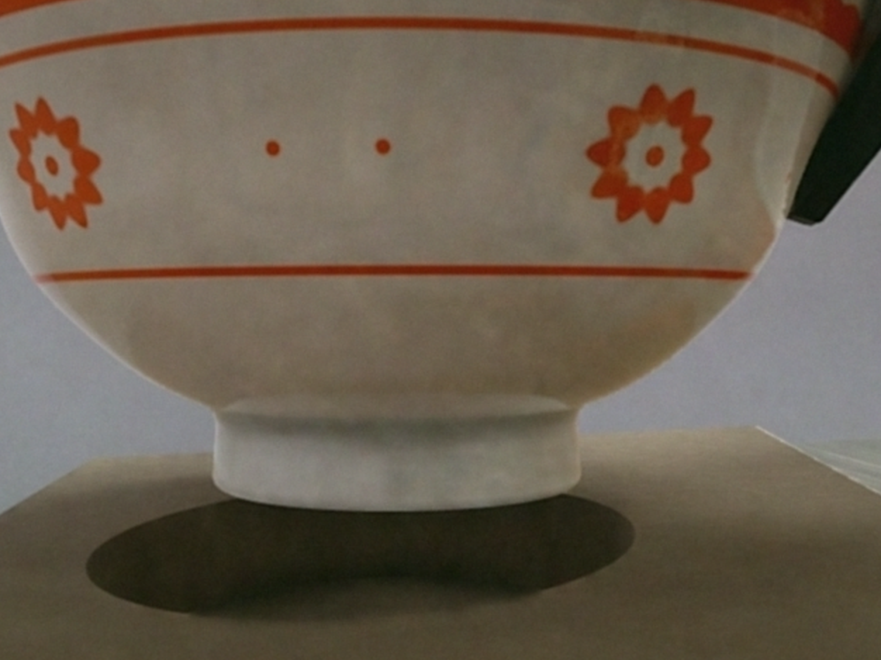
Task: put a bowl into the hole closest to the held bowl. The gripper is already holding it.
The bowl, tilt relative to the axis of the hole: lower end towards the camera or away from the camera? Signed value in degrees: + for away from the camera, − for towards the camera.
-2.7

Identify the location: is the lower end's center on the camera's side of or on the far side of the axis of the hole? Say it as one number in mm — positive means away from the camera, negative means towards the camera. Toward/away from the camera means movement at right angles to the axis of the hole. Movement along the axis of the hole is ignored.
8

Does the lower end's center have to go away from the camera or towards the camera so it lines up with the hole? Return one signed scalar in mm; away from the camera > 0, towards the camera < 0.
-8

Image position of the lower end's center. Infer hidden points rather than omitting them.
(397, 481)

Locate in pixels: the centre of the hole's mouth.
(362, 535)

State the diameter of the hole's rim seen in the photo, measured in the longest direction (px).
550

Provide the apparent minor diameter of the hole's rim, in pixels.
134

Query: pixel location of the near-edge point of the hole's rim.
(361, 618)

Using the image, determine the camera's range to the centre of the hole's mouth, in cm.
15.2 cm

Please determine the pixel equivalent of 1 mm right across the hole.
7.5

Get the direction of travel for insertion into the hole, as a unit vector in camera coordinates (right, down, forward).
[0.05, 0.97, 0.24]

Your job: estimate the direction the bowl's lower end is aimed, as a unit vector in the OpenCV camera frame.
[0.00, 0.98, 0.19]

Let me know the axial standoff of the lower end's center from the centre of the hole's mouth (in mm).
5

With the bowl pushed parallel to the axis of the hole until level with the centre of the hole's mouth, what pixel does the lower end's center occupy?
(399, 520)
